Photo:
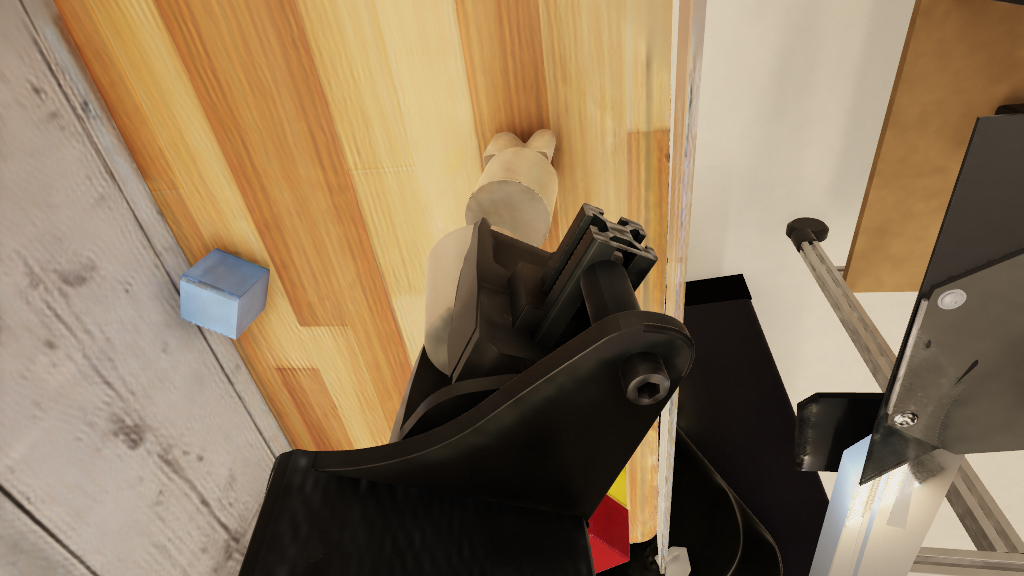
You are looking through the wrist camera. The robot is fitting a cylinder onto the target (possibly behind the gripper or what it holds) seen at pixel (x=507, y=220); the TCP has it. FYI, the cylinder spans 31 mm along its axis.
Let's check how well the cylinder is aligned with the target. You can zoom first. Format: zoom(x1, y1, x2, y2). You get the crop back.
zoom(380, 150, 640, 410)
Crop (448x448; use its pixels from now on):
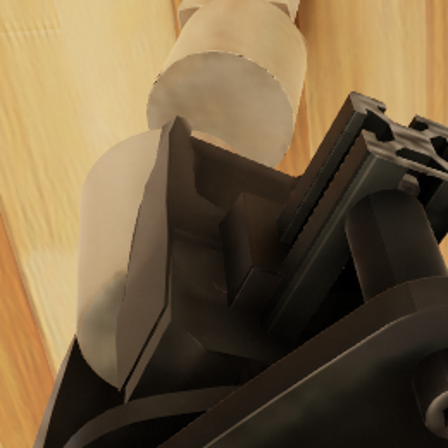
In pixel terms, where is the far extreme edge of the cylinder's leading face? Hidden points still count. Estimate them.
[146, 265]
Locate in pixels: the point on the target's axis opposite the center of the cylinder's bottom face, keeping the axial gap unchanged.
[189, 206]
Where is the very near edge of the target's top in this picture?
[244, 56]
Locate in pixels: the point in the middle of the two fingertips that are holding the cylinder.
[182, 255]
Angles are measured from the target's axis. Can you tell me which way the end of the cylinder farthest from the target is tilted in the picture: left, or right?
Right
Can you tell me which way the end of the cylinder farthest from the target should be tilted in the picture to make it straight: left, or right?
Left
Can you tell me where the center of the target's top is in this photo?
[219, 121]
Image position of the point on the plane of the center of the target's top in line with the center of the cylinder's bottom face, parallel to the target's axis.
[202, 116]
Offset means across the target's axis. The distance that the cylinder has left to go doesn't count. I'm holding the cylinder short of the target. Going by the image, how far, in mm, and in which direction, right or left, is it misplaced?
3.3 mm, left
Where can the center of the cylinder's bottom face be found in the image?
[169, 200]
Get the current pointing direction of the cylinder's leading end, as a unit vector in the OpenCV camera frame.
[-0.11, -0.63, 0.77]
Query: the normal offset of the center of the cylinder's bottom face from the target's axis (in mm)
3.3 mm
